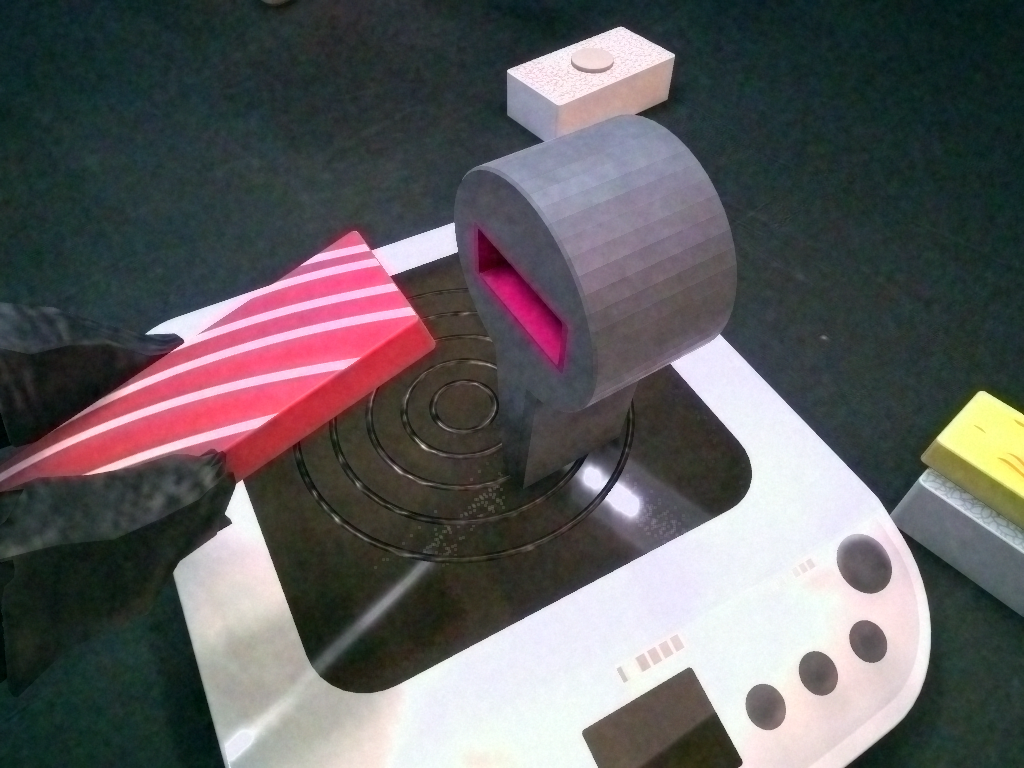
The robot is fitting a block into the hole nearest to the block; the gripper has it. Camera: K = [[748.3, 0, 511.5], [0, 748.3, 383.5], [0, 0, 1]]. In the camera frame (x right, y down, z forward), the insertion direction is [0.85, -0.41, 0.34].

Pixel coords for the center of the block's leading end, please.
(397, 285)
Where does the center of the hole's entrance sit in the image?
(517, 296)
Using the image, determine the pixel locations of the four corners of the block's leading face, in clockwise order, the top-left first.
(355, 227), (423, 316), (440, 345), (375, 258)
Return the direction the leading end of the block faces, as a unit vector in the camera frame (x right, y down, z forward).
[0.81, -0.57, 0.10]
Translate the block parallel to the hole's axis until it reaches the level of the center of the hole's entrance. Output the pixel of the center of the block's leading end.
(482, 250)
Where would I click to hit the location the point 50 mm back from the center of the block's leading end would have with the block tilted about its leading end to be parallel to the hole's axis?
(104, 406)
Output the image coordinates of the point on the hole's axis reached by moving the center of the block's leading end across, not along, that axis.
(429, 334)
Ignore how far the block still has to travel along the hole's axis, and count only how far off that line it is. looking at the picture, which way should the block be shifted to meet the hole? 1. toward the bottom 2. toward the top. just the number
1
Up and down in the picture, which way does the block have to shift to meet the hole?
Down
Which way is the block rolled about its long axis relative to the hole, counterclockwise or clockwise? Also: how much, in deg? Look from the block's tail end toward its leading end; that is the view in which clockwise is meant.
Clockwise, 0.5 degrees
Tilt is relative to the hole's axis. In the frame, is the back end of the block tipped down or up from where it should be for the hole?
down
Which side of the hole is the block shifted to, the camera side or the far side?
The far side, 6.6 mm.
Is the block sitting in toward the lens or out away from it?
out
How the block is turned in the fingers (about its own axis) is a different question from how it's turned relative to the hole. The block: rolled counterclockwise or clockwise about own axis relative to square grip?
Clockwise
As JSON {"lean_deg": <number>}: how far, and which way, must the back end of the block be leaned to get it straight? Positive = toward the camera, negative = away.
{"lean_deg": 12.4}
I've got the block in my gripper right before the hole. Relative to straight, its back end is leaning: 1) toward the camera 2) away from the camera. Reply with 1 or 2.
2
